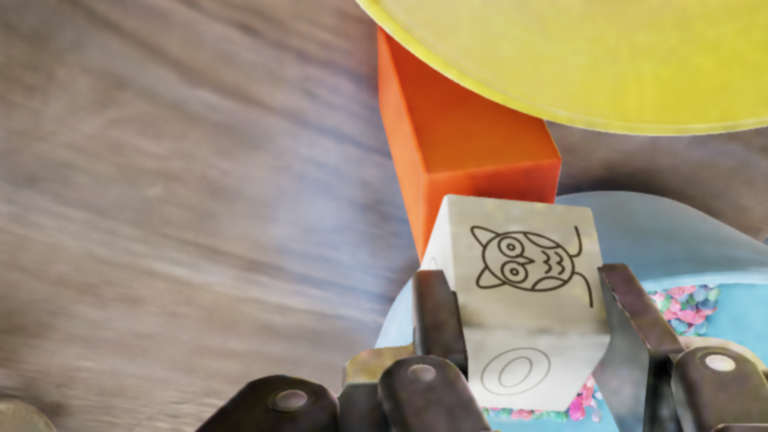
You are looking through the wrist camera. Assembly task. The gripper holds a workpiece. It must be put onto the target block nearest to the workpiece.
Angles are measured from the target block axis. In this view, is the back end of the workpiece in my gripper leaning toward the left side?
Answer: Yes

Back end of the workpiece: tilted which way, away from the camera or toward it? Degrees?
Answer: Away from the camera, 4°

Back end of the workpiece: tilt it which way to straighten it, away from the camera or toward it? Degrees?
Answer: Toward the camera, 4°

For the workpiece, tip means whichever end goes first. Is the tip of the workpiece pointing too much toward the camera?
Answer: Yes

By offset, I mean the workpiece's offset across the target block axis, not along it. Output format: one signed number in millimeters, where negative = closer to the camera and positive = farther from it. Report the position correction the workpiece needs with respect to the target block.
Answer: -0.8

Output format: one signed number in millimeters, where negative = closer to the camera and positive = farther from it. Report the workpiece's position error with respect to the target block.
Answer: 0.8

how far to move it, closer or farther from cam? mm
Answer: closer, 0.8 mm

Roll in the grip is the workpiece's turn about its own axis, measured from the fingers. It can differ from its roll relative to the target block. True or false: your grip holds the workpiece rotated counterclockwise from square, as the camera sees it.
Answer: False

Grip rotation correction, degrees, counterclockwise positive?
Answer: +9°

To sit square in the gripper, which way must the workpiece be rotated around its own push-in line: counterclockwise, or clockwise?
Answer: It must be rotated counterclockwise, by 9 degrees.

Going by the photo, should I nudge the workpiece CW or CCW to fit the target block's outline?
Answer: Nudge it 9° CCW.

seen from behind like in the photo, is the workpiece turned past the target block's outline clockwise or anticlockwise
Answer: clockwise
